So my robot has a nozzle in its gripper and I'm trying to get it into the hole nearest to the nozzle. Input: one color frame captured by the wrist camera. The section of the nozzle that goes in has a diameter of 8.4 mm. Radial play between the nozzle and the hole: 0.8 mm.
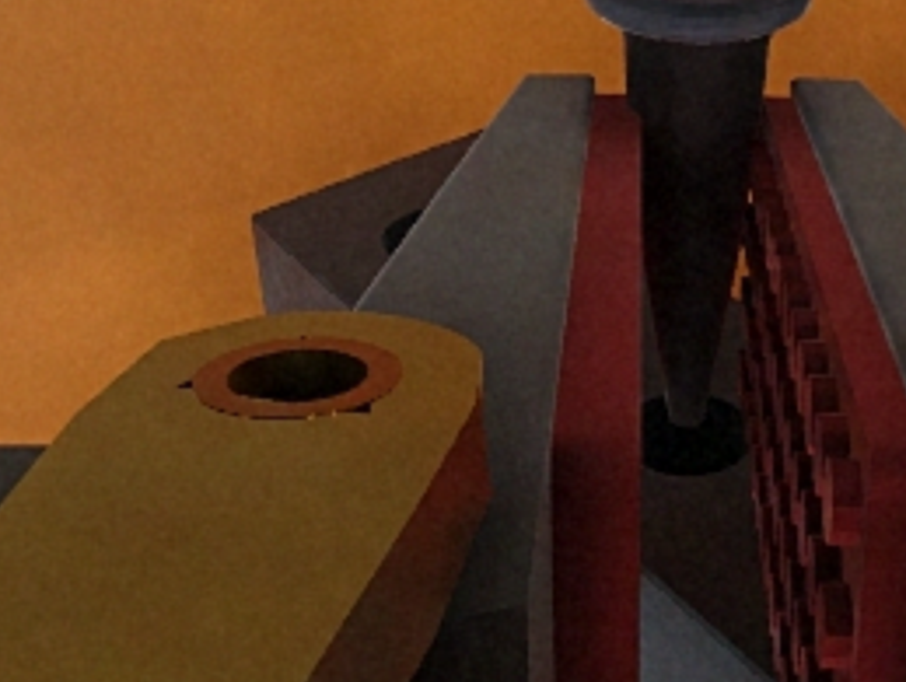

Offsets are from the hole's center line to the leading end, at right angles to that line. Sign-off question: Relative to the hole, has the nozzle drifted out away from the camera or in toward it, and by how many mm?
In toward the camera, 5.5 mm
